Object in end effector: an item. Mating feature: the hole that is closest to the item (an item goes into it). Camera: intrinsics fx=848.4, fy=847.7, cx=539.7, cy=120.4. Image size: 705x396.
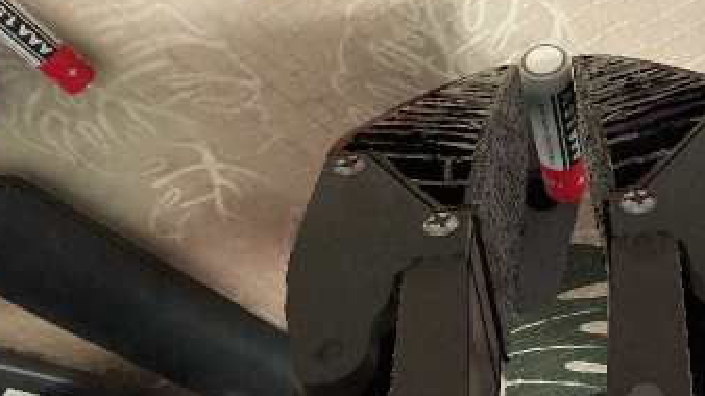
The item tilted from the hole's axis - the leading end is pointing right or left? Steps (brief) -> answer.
Leading end at (567, 187)
30 mm back along its center line: (552, 106)
If it were straight, that would be at (578, 170)
The difference has a component of 24.4 px left
At about 4.81 px/mm, that's 24.4 / 4.81 = 5.1 mm
Its rear end leans asin(5.1 / 30) = 10° that way, so its leading end points right
Final answer: Right
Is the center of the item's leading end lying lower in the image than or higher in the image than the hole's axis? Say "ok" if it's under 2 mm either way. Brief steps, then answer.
Leading end at (567, 187), hole at (541, 188)
Gap along the axis ≈ 25.8 mm
Pushed straight in, it lands at (560, 199)
Its miss has a component of 10.2 px toward the bottom of the picture
Scale that way ≈ 3.71 px/mm
Offset = 10.2 / 3.71 = 2.7 mm
Final answer: Lower
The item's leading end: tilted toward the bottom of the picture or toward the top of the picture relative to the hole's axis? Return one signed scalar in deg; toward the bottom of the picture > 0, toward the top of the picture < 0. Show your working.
Leading end at (567, 187)
30 mm back along its center line: (552, 106)
If it were straight, that would be at (578, 170)
The difference has a component of 67.1 px toward the top of the picture
At about 4.74 px/mm, that's 67.1 / 4.74 = 14.2 mm
Its rear end leans asin(14.2 / 30) = 28° that way, so its leading end points toward the bottom of the picture
Final answer: +28
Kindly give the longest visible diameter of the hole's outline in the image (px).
45 px
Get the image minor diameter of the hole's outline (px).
44 px
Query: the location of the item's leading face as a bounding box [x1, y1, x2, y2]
[547, 170, 588, 205]
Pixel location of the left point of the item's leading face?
(547, 189)
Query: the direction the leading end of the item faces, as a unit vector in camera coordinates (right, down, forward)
[0.13, 0.63, 0.76]
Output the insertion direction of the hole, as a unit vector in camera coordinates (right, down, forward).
[-0.04, 0.20, 0.98]
